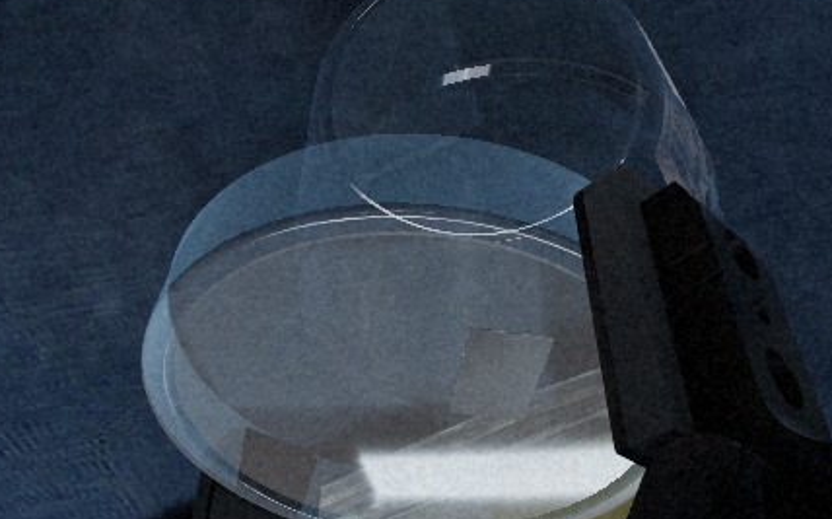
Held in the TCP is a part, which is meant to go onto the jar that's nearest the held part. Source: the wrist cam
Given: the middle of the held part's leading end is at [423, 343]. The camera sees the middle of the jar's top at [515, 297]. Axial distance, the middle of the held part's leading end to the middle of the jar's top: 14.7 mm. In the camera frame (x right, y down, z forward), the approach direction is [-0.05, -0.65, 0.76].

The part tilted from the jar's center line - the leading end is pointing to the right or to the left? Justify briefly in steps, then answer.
Leading end at [423, 343]
10 mm back along its center line: [419, 392]
If it were straight, that would be at [426, 391]
The difference has a component of 6.7 px to the left
At about 6.4 px/mm, that's 6.7 / 6.4 = 1.0 mm
Its rear end leans asin(1.0 / 10) = 6° that way, so its leading end points to the right
Answer: right
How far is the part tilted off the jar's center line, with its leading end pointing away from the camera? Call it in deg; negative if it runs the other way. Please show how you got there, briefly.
Leading end at [423, 343]
10 mm back along its center line: [419, 392]
If it were straight, that would be at [426, 391]
The difference has a component of 1.3 px further from the camera
At about 4.11 px/mm, that's 1.3 / 4.11 = 0.3 mm
Its rear end leans asin(0.3 / 10) = 2° that way, so its leading end points nearer to the camera
Answer: -2
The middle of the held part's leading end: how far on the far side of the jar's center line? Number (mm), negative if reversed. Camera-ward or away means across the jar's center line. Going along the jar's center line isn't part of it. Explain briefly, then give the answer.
Leading end at [423, 343], jar at [515, 297]
Gap along the axis ≈ 14.7 mm
Pushed straight on, it lands at [421, 282]
Its miss has a component of 24.5 px nearer to the camera
Scale that way ≈ 3.96 px/mm
Offset = 24.5 / 3.96 = 6.2 mm
Answer: -6.2
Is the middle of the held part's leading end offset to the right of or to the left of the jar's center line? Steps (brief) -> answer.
Leading end at [423, 343], jar at [515, 297]
Gap along the axis ≈ 14.7 mm
Pushed straight on, it lands at [421, 282]
Its miss has a component of 91.9 px to the left
Scale that way ≈ 5.5 px/mm
Offset = 91.9 / 5.5 = 16.7 mm
Answer: left
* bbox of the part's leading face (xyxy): [168, 133, 683, 477]
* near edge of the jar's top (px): [505, 119]
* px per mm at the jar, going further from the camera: 3.9
